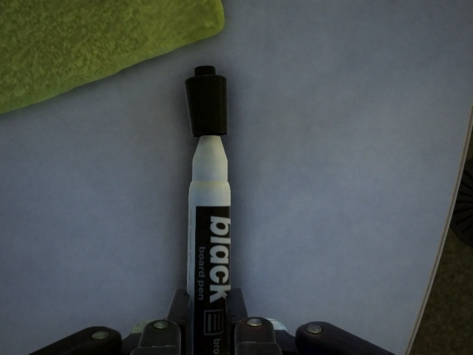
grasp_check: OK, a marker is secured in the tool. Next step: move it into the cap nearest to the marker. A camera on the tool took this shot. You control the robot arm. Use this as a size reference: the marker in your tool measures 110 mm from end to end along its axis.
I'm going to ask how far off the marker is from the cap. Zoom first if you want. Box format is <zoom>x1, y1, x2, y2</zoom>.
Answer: <zoom>130, 100, 280, 250</zoom>
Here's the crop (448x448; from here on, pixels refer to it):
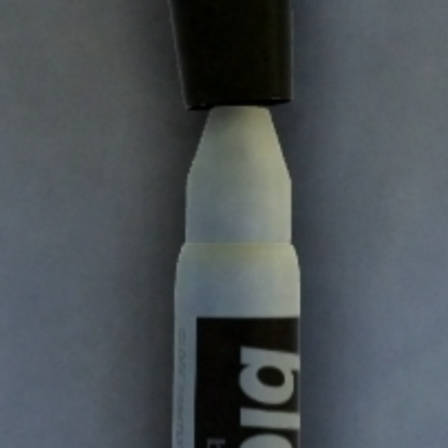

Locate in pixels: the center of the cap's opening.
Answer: [239, 103]

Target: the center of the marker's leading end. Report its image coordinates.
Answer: [239, 109]

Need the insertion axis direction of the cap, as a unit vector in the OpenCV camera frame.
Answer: [-0.08, -1.00, -0.03]

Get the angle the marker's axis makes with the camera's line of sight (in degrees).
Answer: 82.0 deg

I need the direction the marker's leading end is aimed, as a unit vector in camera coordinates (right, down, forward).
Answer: [0.01, -1.00, 0.04]

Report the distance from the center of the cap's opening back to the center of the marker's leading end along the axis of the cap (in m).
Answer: 0.001 m

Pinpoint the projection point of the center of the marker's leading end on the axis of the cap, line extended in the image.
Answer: [239, 110]

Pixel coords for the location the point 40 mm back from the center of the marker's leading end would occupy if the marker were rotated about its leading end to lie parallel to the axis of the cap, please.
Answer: [263, 395]

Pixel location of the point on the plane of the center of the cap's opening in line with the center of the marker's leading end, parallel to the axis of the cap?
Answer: [239, 102]

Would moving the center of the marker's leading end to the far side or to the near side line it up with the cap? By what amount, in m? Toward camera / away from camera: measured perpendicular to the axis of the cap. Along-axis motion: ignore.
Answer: Unclear from this view: probably between 0.006 m to the near side and 0.010 m to the far side. A closer look or another angle would help.

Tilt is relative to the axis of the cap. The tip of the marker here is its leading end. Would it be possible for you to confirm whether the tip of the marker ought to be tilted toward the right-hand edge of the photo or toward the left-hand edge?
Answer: It ought to be tilted toward the left-hand edge.

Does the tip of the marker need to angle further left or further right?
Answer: Further left

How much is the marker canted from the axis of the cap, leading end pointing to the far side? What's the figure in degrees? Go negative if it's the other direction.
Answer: 3.7
